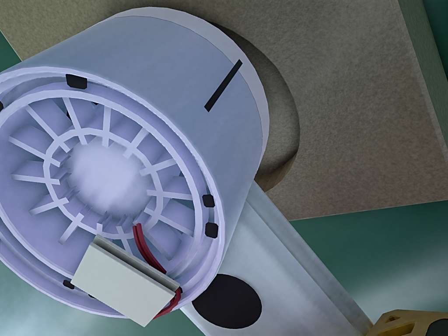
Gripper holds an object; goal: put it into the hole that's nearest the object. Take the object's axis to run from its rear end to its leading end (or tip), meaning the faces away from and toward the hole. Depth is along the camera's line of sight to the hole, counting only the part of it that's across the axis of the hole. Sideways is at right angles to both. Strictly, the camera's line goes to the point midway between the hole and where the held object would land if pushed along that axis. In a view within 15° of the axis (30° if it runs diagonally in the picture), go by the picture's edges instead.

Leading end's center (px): (168, 112)
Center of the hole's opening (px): (198, 119)
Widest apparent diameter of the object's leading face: 208 px
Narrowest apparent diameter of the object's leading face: 176 px
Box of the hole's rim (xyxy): [107, 16, 299, 200]
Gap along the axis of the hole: 11.2 mm
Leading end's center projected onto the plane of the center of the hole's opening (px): (184, 95)
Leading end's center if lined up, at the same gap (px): (183, 137)

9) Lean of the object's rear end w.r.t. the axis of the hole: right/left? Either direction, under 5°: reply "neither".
neither

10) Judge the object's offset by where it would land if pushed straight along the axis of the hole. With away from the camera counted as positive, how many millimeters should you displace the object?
3.7 mm

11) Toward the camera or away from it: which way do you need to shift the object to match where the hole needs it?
Away

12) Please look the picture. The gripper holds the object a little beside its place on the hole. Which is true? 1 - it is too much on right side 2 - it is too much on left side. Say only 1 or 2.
2

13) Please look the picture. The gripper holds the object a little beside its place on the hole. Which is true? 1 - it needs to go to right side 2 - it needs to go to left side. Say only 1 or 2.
1

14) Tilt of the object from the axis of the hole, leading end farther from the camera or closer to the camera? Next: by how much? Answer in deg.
Farther, 11°

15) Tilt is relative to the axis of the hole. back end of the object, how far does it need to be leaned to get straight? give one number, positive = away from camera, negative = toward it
+11°
